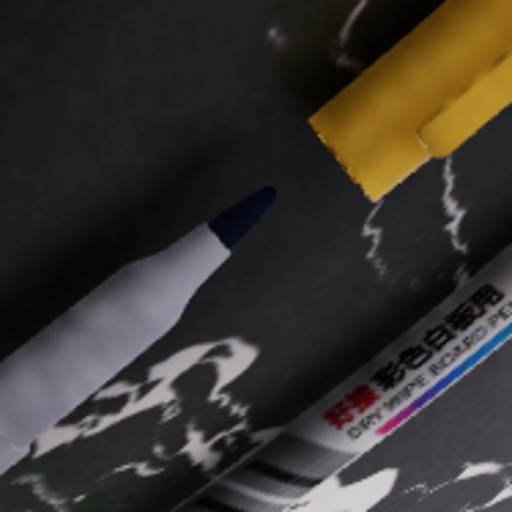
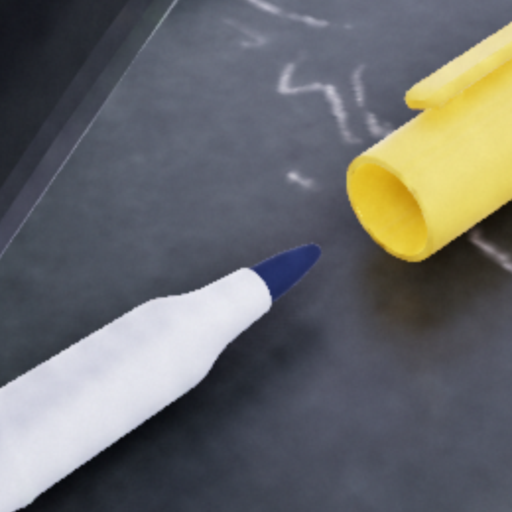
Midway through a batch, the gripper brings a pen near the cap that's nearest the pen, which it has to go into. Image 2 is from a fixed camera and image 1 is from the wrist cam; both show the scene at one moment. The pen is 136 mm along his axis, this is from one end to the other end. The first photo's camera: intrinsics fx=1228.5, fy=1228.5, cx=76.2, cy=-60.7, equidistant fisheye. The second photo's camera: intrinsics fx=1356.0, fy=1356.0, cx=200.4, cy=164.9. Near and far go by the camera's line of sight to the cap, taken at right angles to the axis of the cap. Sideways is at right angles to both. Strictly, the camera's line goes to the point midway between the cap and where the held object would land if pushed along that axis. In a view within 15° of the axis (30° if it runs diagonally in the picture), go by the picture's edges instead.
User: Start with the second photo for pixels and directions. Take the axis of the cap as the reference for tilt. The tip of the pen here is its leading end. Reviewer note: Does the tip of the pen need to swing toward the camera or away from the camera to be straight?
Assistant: The tip needs to swing 2.3° toward the camera.

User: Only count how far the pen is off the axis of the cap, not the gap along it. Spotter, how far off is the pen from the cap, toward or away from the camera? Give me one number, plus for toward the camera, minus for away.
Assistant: -2.1 mm

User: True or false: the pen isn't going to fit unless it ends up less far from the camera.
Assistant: True
